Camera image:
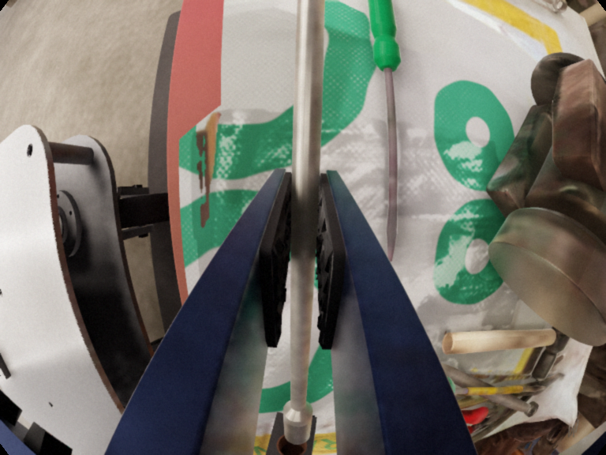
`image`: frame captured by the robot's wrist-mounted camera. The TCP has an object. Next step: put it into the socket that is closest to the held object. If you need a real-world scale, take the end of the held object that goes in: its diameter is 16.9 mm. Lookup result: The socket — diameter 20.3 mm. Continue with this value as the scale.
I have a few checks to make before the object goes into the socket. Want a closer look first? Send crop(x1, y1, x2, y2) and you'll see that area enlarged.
crop(250, 355, 350, 455)
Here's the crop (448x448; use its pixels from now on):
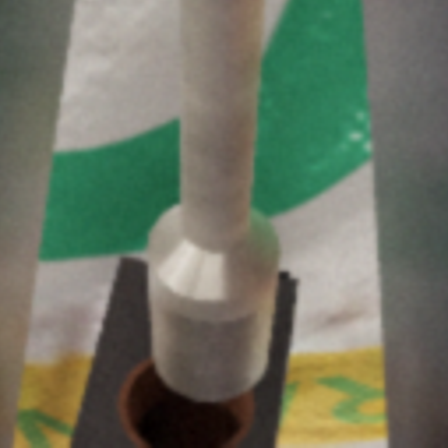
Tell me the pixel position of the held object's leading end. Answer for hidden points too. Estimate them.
[210, 355]
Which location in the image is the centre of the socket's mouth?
[186, 404]
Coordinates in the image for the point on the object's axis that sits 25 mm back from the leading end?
[212, 287]
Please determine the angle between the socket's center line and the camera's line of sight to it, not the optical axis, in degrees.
21
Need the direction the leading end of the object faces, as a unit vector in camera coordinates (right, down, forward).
[-0.03, 0.93, 0.36]
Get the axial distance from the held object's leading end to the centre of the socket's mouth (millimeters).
29.8
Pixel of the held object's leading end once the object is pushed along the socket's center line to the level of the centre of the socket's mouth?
[212, 419]
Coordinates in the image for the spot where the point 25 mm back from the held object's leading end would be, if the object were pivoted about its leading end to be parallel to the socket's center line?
[208, 284]
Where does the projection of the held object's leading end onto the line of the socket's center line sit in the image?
[181, 338]
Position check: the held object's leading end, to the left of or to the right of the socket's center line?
right
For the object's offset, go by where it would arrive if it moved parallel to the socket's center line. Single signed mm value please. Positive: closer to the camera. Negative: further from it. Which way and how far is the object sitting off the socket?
3.2
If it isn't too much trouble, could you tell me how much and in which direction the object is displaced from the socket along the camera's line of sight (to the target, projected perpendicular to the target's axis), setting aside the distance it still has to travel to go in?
3.2 mm toward the camera
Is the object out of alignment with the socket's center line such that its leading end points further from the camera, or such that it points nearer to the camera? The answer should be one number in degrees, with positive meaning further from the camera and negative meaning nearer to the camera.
+1
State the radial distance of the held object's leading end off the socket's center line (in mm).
5.2
